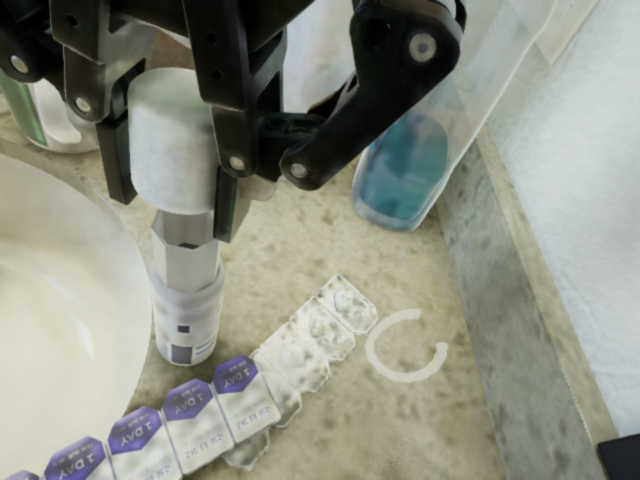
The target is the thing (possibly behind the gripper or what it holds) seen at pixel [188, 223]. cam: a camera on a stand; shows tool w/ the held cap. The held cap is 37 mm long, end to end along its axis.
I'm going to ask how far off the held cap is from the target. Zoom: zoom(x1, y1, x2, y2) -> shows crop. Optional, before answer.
zoom(60, 80, 300, 320)
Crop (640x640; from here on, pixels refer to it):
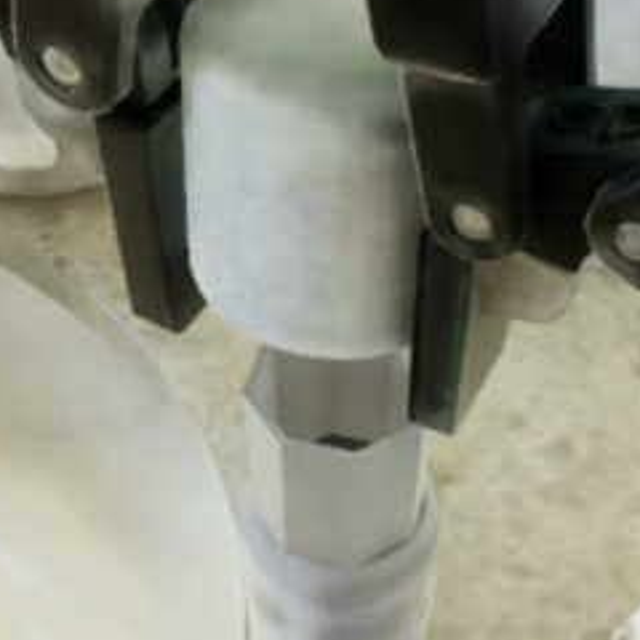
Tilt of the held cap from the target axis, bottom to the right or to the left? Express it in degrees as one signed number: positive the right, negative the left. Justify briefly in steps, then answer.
Bottom at (328, 275)
30 mm back along its center line: (340, 88)
If it were straight, that would be at (328, 99)
The difference has a component of 11.5 px to the right
At about 8.83 px/mm, that's 11.5 / 8.83 = 1.3 mm
Its upper end leans asin(1.3 / 30) = 2° that way, so its bottom points to the left
So: -2
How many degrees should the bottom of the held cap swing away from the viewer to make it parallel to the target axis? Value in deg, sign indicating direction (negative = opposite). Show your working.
If it were straight, the held cap would be seen about 44° from end-on
It's seen about 48° from end-on
Its upper end leans 48 - 44 = 4° away from the viewer, so its bottom points toward the viewer
So: 4
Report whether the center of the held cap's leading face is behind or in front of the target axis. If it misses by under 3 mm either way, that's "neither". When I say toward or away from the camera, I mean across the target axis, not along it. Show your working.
Bottom at (328, 275), target at (343, 382)
Gap along the axis ≈ 28.3 mm
Pushed straight on, it lands at (328, 400)
Its miss has a component of 18.4 px toward the viewer
Scale that way ≈ 4.97 px/mm
Offset = 18.4 / 4.97 = 3.7 mm
So: In front
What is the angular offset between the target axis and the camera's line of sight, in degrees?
39°
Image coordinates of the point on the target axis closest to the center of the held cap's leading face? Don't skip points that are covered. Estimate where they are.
(345, 257)
